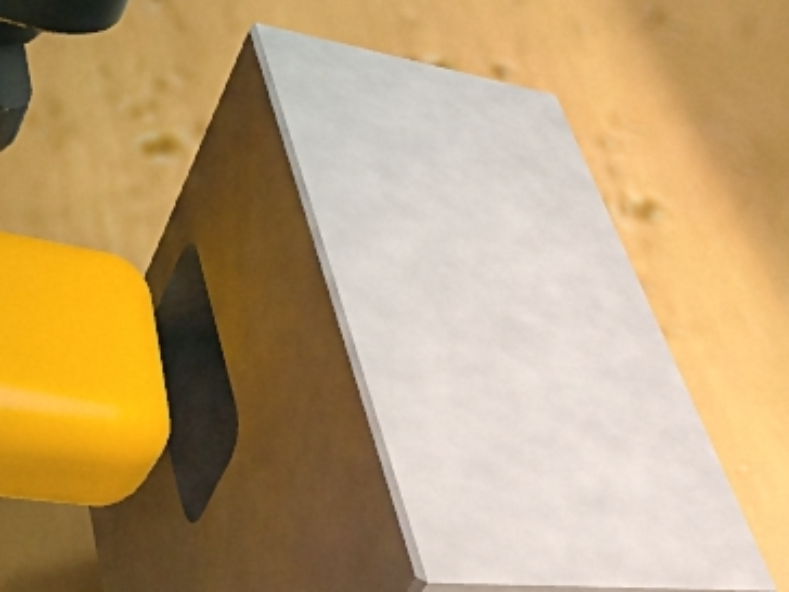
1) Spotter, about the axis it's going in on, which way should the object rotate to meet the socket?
Counterclockwise
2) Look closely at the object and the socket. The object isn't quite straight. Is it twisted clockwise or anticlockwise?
clockwise
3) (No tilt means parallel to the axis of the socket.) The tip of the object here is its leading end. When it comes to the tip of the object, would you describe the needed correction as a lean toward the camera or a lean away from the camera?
Toward
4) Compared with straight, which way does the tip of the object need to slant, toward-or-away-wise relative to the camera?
Toward the camera
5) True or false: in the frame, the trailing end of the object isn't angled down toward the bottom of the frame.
True
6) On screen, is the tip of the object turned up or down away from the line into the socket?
down
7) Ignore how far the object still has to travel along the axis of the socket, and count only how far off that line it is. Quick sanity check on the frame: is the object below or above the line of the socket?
Below
